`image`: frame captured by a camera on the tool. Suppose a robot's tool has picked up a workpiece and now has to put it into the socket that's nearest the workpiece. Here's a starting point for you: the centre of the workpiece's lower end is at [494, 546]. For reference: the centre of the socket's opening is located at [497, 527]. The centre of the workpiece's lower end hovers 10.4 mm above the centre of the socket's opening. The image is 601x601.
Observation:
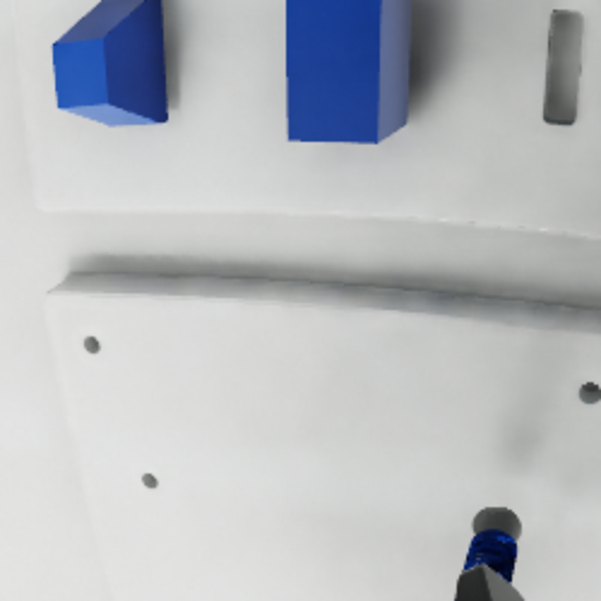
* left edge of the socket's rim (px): [472, 521]
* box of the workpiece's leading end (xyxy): [470, 527, 518, 565]
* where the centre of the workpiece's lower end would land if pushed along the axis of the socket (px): [502, 511]

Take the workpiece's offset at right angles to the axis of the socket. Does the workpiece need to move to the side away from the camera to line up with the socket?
Yes

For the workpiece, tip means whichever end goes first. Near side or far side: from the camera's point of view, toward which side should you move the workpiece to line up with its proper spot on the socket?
Far side

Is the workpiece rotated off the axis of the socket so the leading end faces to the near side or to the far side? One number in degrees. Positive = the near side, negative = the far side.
0
